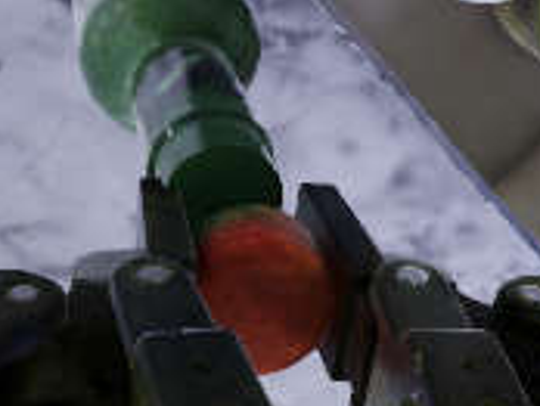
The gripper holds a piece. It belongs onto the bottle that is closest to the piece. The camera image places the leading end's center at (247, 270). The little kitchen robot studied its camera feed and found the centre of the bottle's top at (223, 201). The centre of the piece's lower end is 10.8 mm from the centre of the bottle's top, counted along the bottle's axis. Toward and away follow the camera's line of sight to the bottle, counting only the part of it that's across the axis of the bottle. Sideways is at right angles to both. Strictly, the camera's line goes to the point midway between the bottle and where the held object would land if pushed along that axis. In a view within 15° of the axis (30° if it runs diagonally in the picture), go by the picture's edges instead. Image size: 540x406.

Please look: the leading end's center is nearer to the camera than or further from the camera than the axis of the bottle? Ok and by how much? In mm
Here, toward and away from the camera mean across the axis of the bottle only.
further, 9 mm

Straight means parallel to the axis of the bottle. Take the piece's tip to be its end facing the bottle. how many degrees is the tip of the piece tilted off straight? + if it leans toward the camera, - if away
-5°

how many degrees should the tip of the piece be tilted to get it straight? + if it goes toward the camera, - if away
+5°

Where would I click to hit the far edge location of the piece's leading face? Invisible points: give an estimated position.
(266, 327)

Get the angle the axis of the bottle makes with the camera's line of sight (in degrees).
31°

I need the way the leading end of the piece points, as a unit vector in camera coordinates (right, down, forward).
[-0.01, -0.40, 0.92]

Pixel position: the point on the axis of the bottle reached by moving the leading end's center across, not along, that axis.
(234, 231)

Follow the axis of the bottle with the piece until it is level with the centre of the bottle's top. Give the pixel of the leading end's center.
(236, 238)

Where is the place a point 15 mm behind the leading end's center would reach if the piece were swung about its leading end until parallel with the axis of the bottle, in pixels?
(264, 320)
